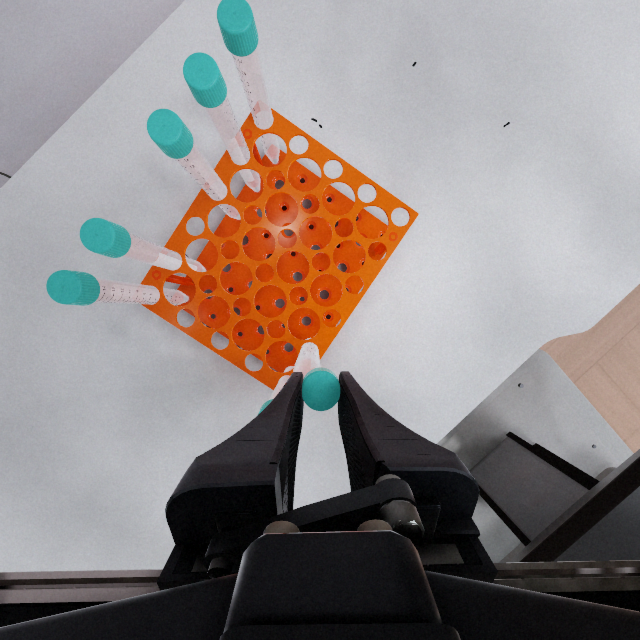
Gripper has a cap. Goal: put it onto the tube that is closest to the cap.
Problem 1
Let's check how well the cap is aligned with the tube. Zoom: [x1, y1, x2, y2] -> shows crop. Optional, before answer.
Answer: [270, 330, 370, 430]
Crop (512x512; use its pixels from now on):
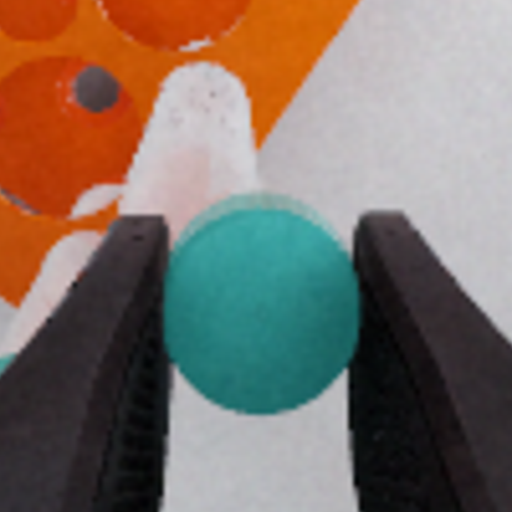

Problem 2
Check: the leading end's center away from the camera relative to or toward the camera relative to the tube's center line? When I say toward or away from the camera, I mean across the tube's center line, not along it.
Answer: away

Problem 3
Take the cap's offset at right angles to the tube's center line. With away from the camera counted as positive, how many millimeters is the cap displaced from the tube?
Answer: 5.0 mm

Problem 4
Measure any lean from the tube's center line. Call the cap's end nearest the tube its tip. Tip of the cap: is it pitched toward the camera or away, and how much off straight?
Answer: Away, 9°

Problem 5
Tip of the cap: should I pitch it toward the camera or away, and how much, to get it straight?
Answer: Toward, 9°

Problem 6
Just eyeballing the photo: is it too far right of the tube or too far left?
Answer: It's too far right.

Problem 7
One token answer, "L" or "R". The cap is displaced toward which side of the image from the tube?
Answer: R
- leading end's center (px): [259, 290]
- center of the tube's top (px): [189, 212]
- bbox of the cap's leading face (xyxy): [162, 191, 356, 390]
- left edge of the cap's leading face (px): [162, 286]
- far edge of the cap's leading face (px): [255, 391]
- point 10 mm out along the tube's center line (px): [185, 240]
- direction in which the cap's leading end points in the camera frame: [-0.01, 0.11, 0.99]
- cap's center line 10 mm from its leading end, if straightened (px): [261, 327]
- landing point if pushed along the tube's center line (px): [257, 256]
